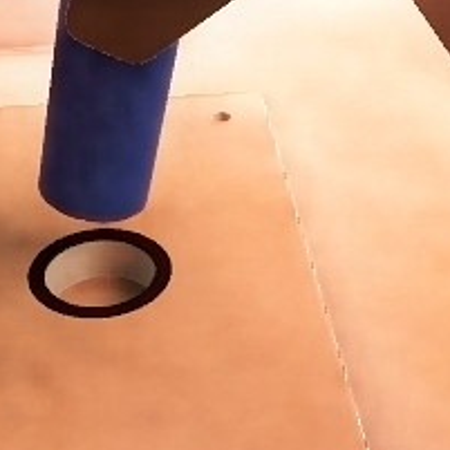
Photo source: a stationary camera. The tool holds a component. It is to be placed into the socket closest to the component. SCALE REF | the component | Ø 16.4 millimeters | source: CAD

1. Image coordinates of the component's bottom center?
(93,192)
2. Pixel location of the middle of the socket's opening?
(99,270)
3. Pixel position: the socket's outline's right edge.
(155,265)
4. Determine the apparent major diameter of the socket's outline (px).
112 px
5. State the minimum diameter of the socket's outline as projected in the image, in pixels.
69 px
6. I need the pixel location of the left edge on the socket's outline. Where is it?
(43,275)
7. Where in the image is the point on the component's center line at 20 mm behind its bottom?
(112,71)
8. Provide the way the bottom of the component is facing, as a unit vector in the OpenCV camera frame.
[-0.17, 0.80, 0.57]
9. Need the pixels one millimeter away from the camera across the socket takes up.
4.0
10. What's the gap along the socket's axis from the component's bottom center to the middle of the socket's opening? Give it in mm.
12.6 mm
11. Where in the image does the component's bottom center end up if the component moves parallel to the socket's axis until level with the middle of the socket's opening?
(99,259)
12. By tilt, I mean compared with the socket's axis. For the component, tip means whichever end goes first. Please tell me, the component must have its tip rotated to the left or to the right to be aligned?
To the right.
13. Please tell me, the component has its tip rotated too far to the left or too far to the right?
Too far to the left.
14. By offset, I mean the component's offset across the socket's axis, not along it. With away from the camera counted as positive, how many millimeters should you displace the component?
-2.8 mm
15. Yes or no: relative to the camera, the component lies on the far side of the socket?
Yes
